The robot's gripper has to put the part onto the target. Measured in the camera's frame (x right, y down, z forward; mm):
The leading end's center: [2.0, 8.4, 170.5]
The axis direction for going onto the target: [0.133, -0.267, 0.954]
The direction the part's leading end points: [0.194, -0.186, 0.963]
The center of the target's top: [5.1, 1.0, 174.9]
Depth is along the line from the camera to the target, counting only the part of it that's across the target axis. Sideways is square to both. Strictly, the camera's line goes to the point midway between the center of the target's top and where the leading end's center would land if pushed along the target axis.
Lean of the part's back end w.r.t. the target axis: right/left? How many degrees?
left, 5°
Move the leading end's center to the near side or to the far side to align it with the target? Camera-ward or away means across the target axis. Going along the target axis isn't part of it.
near side
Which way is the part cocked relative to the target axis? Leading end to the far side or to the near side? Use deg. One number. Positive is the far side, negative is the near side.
3
